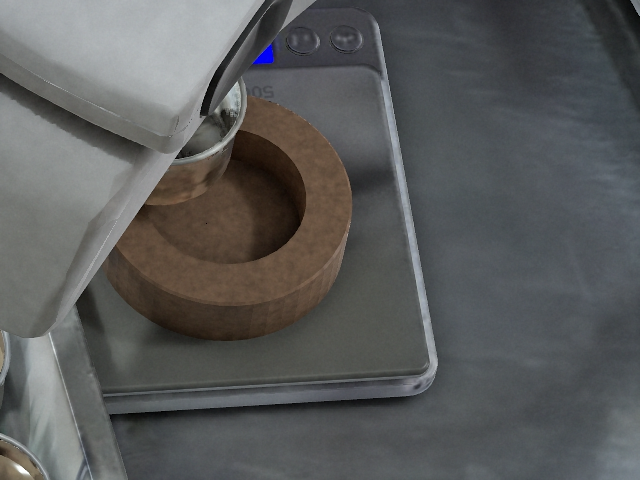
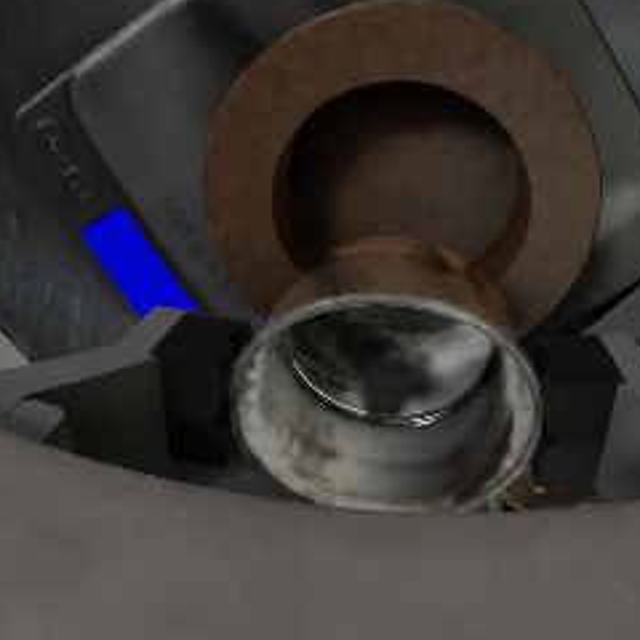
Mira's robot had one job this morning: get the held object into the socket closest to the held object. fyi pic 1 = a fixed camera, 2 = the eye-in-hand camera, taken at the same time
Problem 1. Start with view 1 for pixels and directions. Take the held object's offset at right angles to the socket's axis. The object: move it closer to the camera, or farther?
Closer
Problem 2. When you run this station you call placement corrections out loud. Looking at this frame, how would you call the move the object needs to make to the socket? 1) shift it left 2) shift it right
2
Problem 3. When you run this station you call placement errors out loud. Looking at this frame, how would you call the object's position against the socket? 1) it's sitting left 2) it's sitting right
1
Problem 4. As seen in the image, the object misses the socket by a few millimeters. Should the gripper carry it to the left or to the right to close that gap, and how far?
To the right, 19 mm
